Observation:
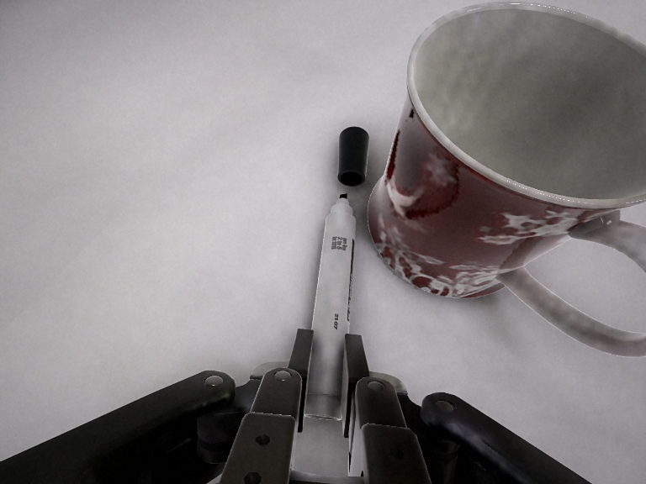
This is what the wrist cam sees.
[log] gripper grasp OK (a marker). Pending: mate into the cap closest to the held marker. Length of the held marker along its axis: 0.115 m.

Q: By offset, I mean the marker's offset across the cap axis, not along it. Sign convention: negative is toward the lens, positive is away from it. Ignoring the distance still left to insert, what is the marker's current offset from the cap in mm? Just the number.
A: 1.6
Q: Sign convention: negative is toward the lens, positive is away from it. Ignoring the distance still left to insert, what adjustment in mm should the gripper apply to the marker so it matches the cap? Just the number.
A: -1.6
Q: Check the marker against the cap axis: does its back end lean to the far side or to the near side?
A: Near side
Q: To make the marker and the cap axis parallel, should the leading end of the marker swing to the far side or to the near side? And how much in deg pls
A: 8 degrees to the near side
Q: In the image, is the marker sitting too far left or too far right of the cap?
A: Left
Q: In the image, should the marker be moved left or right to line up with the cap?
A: Right
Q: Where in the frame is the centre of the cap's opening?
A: (351, 178)
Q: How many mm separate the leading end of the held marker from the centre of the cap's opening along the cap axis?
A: 10.3 mm
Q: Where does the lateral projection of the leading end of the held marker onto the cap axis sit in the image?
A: (350, 193)
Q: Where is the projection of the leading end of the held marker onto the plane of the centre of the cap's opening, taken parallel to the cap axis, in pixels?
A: (345, 179)
